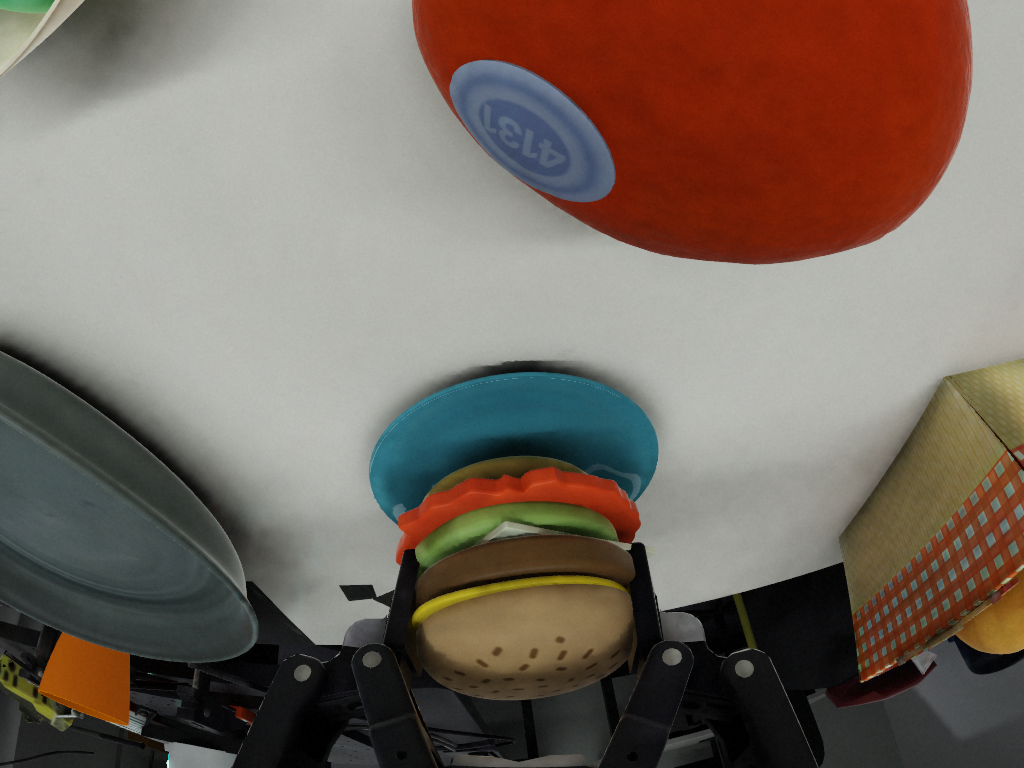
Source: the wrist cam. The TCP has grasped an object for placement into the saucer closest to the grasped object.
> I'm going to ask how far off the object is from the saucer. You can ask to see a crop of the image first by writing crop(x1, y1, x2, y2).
crop(230, 228, 770, 768)
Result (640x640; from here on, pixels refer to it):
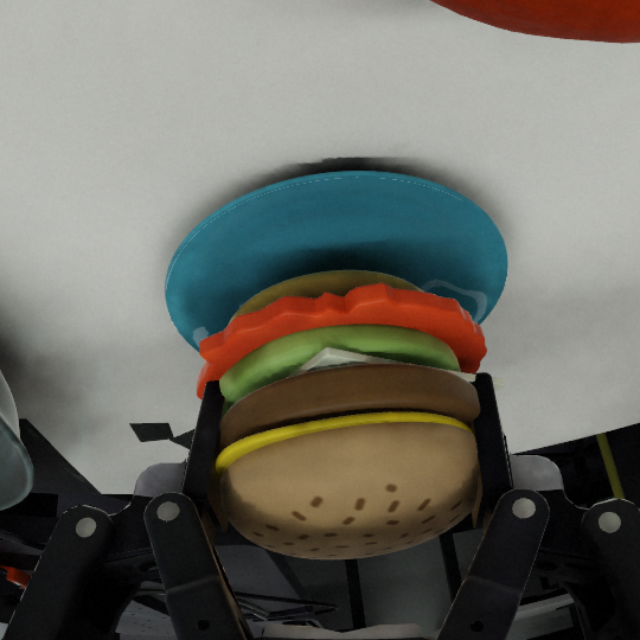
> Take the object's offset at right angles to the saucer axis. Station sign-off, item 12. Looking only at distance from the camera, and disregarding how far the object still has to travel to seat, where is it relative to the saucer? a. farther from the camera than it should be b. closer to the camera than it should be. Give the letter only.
a
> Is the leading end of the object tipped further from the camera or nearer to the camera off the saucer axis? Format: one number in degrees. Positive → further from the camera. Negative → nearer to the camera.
-1
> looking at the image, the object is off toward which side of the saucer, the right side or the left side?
the left side
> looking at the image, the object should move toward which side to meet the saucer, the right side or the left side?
the right side
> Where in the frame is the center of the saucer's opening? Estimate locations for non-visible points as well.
(343, 302)
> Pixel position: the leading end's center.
(331, 328)
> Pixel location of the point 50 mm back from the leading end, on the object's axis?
(352, 491)
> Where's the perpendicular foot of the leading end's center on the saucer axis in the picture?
(344, 311)
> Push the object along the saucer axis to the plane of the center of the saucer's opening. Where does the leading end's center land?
(330, 319)
